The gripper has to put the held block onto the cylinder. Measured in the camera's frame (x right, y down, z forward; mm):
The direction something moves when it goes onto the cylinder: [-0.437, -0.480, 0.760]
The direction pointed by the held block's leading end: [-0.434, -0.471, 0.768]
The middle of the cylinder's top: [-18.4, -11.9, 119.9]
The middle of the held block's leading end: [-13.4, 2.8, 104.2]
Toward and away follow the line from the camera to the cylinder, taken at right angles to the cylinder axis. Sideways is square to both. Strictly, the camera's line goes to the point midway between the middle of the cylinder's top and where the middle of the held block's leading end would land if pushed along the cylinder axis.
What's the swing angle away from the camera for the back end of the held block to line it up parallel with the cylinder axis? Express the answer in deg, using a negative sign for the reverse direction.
1
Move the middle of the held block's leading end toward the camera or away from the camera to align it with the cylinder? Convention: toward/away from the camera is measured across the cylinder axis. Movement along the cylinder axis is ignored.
toward
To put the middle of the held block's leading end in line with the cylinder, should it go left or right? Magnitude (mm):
right, 6.0 mm
